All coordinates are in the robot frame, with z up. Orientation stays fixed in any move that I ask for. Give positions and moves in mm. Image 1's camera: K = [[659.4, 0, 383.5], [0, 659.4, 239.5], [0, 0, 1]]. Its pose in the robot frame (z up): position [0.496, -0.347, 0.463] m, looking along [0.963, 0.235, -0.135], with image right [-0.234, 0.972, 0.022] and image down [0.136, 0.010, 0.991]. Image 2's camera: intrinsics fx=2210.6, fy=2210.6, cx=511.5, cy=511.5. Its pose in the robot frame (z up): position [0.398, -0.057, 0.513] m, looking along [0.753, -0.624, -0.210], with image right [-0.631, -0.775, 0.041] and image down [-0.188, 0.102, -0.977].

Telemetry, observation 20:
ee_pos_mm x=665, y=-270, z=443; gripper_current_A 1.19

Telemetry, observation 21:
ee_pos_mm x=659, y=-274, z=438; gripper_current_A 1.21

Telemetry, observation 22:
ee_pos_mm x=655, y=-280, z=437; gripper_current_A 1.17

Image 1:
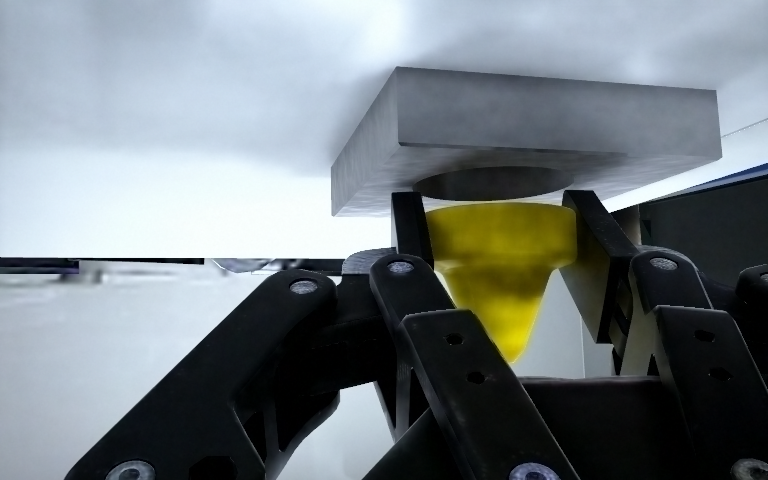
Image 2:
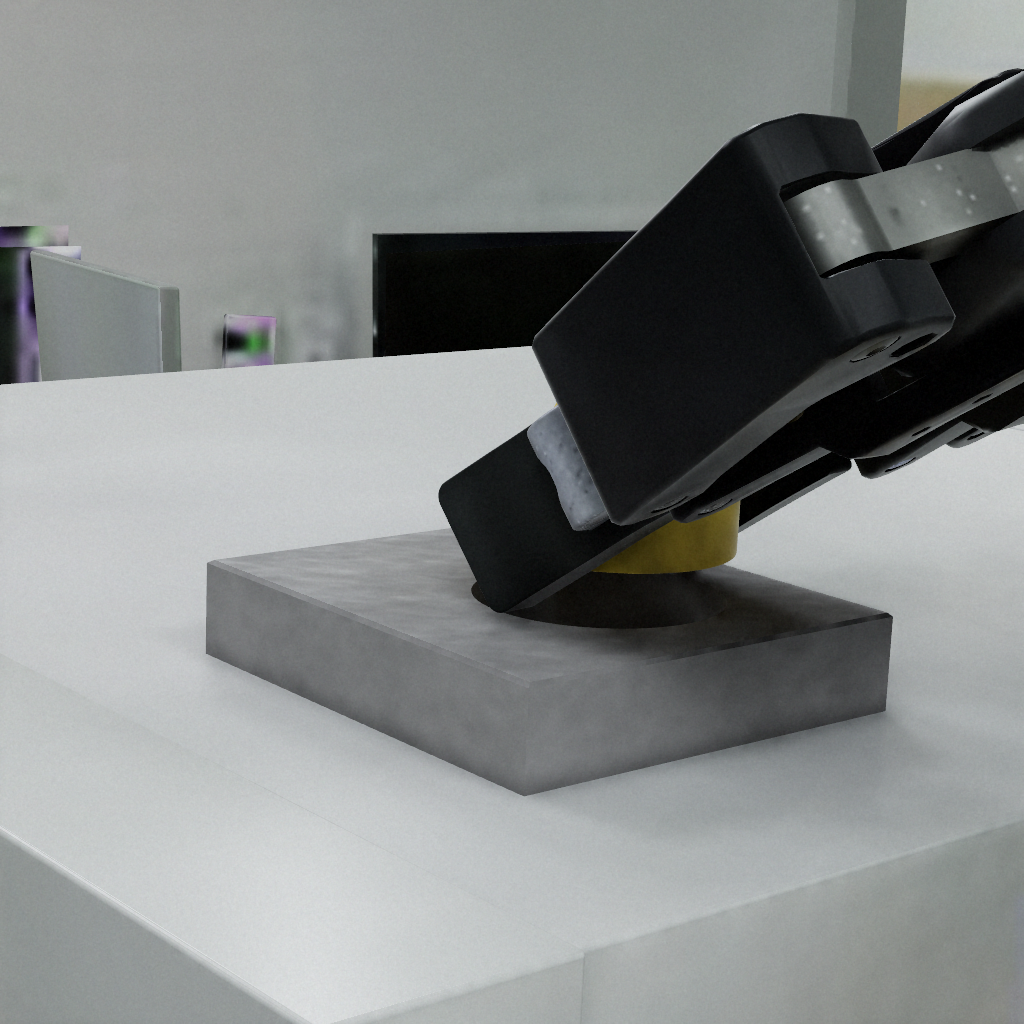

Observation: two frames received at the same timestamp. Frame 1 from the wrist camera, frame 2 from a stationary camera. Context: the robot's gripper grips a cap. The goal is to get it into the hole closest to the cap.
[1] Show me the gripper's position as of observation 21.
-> x=659, y=-274, z=438

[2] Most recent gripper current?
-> 1.17 A

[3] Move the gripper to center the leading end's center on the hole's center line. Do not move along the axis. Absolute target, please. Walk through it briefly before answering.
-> Now at x=655, y=-280, z=437
Move by x=2, y=1, z=0
x: 655 + 2 = 657
y: -280 + 1 = -279
z: 437 + 0 = 437
So: x=657, y=-279, z=437
